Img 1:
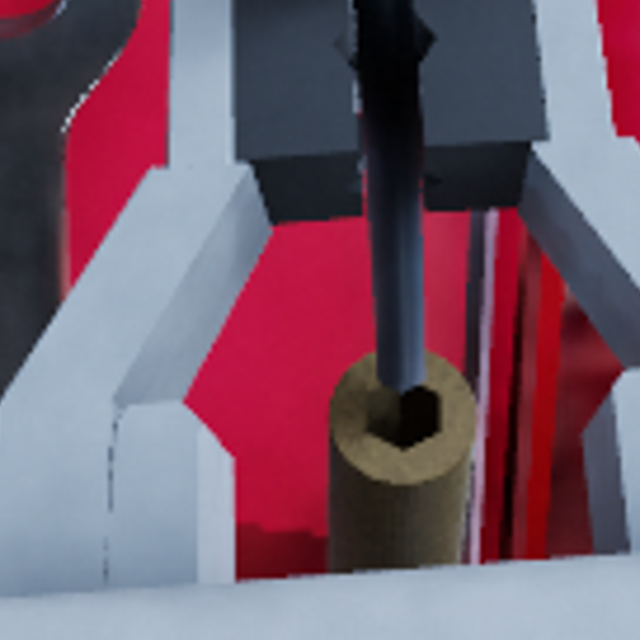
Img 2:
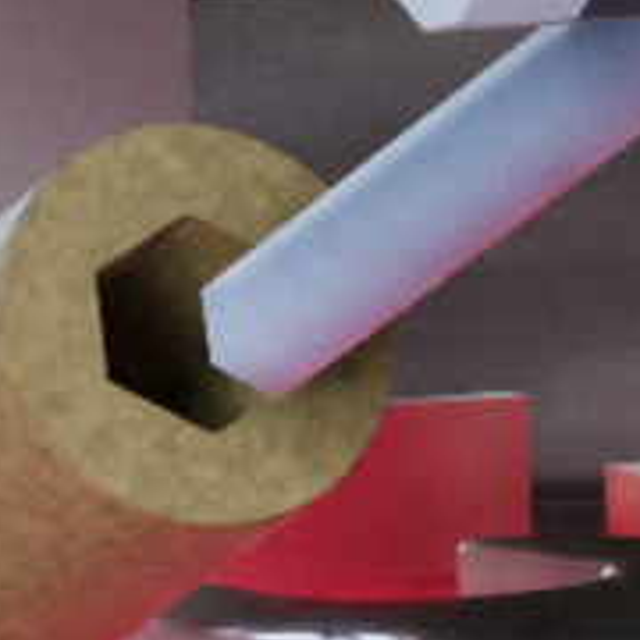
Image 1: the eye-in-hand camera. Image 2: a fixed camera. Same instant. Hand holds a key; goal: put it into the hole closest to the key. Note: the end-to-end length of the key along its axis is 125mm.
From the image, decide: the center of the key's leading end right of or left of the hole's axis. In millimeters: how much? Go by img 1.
Left, 0.5 mm
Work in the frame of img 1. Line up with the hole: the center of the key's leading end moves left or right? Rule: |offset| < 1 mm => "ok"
ok
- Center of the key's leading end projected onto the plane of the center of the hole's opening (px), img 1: (399, 397)
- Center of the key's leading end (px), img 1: (401, 368)
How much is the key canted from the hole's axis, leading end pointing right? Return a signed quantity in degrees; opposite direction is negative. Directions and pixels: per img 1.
3
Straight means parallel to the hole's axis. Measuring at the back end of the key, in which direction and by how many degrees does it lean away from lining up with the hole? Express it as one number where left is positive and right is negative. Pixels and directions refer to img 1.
+3°
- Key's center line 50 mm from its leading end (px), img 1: (384, 75)
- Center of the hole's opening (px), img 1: (402, 412)
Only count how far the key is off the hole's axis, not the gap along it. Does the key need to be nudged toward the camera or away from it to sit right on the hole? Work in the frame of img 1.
Toward it
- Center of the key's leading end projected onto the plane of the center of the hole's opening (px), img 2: (214, 366)
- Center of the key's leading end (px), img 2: (266, 326)
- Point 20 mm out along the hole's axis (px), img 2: (374, 186)
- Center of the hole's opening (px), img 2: (200, 323)
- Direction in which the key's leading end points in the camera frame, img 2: [-0.36, 0.28, 0.89]
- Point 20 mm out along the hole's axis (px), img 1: (409, 311)
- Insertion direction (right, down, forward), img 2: [-0.30, 0.25, 0.92]
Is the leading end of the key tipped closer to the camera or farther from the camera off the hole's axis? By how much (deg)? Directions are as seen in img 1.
Farther, 2 degrees
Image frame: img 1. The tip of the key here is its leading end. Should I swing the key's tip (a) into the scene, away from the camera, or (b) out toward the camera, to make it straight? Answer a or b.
b
